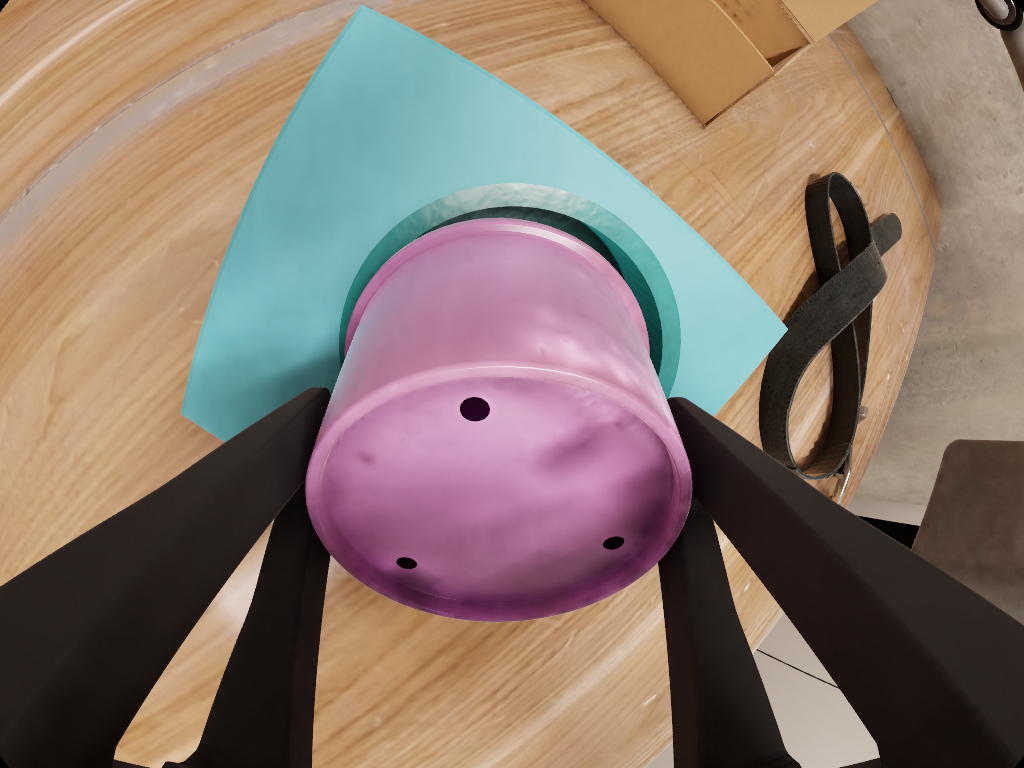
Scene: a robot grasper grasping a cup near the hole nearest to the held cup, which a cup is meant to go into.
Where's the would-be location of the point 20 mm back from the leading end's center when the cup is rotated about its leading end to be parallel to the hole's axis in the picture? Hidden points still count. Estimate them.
(499, 424)
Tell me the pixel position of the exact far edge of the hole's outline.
(520, 485)
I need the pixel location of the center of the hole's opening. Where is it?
(512, 366)
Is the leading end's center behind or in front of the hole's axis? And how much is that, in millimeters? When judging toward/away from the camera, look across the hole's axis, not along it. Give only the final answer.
In front, 1 mm
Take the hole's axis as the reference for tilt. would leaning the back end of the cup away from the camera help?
no
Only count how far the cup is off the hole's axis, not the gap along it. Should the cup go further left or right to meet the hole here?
right
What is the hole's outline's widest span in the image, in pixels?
304 px
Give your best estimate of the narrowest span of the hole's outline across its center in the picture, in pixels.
278 px
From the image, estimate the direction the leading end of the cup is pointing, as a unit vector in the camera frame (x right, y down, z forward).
[-0.03, -0.53, 0.84]
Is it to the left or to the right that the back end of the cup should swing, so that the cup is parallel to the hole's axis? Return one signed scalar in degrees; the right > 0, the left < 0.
1
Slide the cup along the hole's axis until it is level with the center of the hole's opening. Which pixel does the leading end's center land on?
(496, 361)
